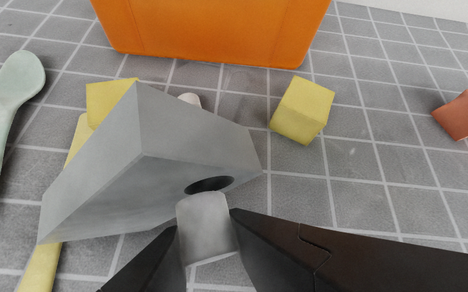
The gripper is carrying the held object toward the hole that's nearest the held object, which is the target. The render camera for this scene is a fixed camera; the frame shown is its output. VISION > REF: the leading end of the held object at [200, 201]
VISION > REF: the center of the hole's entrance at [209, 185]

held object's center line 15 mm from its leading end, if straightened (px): [208, 241]
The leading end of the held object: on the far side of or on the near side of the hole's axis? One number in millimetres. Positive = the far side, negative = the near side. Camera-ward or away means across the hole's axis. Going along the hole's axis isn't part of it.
-0.1
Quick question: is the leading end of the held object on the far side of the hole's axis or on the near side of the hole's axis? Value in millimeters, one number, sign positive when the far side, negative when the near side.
-0.1
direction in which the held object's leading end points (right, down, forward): [-0.26, -0.82, 0.51]
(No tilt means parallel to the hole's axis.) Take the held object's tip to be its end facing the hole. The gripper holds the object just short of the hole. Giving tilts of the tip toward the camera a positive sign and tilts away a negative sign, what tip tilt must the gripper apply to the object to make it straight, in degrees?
+6°
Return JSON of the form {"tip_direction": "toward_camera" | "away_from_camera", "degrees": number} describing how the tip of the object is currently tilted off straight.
{"tip_direction": "away_from_camera", "degrees": 6}
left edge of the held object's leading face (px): [175, 207]
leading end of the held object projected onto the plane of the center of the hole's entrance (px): [198, 188]
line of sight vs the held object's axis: 71 degrees
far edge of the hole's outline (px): [210, 192]
